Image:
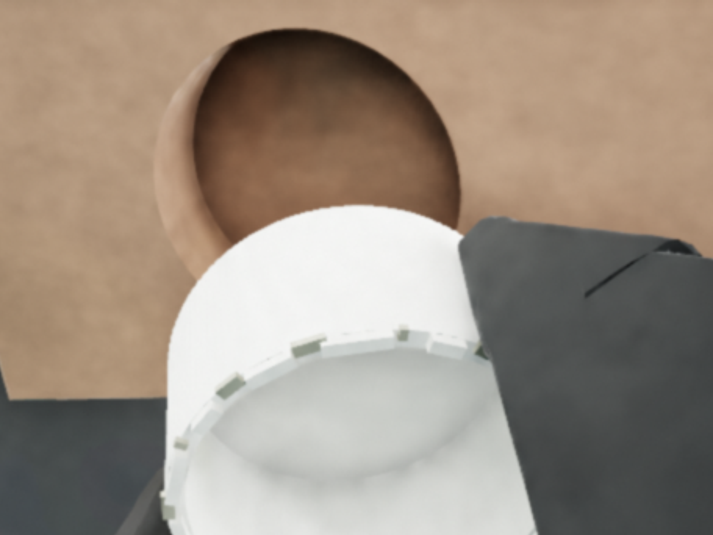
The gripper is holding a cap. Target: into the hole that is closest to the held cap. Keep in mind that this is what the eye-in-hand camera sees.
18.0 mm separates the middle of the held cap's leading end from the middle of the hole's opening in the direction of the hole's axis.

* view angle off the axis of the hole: 24.5°
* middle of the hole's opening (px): (300, 191)
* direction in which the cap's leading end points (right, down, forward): [-0.04, -0.63, 0.78]
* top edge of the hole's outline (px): (305, 28)
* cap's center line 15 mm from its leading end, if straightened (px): (291, 433)
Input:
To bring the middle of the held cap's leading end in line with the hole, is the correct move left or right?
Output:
left
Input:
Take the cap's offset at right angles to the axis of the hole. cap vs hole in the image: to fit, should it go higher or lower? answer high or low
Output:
high
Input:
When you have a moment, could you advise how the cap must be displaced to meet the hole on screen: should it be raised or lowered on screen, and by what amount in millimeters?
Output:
Raised, 7.2 mm
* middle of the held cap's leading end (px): (342, 349)
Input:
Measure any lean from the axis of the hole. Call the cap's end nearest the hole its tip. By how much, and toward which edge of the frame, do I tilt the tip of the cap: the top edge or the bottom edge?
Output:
11.0° toward the bottom edge
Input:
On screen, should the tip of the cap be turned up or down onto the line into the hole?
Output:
down
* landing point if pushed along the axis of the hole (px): (389, 271)
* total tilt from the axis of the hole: 24.3°
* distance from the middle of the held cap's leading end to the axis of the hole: 11.7 mm
